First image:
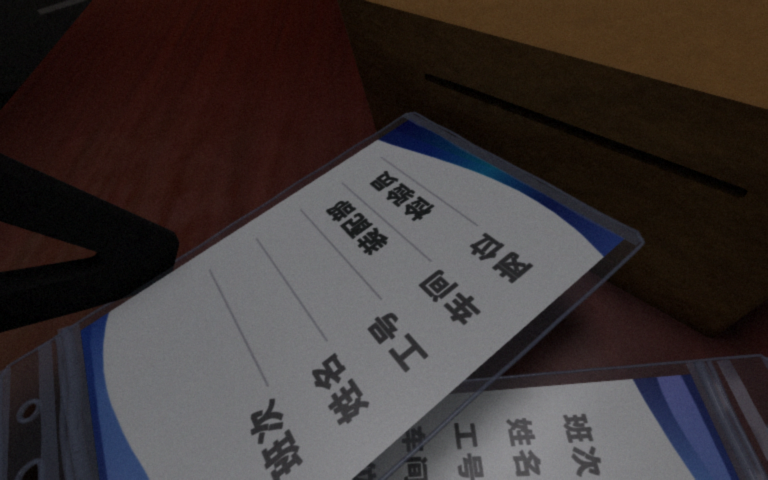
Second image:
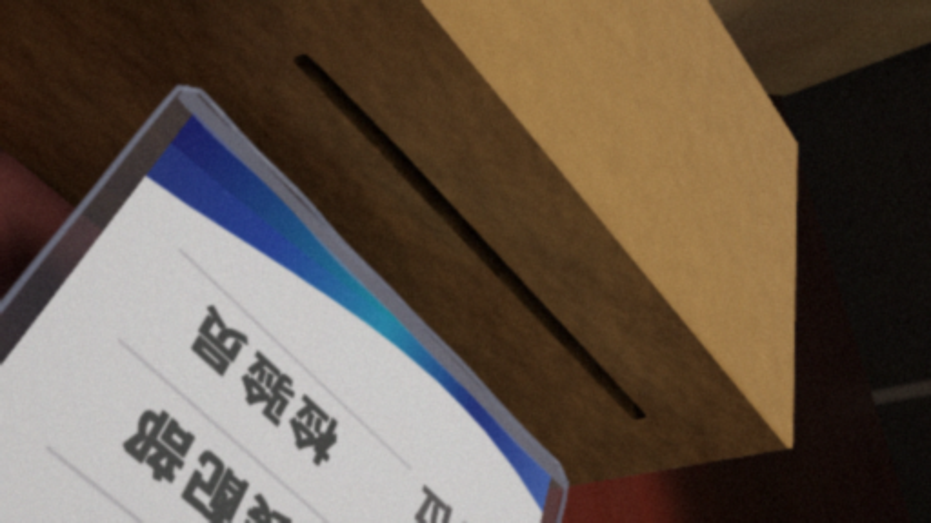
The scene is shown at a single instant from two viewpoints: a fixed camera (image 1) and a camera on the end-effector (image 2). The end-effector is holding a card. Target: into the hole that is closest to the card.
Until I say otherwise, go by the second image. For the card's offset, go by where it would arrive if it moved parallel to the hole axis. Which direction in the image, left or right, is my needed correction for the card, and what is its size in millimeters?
Right, 10.3 mm

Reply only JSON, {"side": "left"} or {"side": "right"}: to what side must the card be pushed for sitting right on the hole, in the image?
{"side": "right"}

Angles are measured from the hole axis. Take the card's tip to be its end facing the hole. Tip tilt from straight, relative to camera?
8° away from the camera.

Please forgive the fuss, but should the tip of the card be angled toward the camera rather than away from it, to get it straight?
Yes

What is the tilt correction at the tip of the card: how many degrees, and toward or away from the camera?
8° toward the camera

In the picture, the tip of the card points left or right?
right

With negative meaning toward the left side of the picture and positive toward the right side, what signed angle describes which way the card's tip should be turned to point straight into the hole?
-4°

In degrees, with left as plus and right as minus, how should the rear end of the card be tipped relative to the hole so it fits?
-4°

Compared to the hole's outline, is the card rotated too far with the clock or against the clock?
against

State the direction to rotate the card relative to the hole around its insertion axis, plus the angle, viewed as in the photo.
clockwise, 5°
